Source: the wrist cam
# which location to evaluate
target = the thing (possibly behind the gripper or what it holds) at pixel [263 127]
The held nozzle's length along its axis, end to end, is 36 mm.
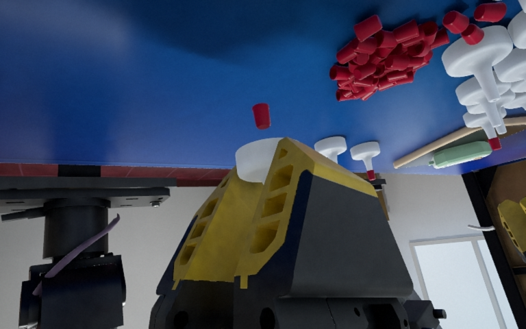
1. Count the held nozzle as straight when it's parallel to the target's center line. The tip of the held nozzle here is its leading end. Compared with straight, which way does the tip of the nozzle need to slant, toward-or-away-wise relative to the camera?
Toward the camera
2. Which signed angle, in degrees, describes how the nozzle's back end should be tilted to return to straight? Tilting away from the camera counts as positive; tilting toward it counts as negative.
+2°
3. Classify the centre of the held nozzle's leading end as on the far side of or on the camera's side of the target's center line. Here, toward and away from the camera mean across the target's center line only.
Far side
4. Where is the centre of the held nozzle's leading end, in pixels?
(268, 151)
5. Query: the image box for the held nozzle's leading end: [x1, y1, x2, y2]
[235, 137, 301, 162]
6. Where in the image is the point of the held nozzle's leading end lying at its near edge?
(266, 138)
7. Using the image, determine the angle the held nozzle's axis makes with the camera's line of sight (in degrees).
70°
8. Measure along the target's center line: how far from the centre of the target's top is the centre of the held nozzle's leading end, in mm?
10.7 mm
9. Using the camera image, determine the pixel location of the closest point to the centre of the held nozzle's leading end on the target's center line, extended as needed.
(267, 148)
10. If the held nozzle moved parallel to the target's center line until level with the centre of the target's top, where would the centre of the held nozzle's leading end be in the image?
(265, 130)
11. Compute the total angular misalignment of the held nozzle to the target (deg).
2°
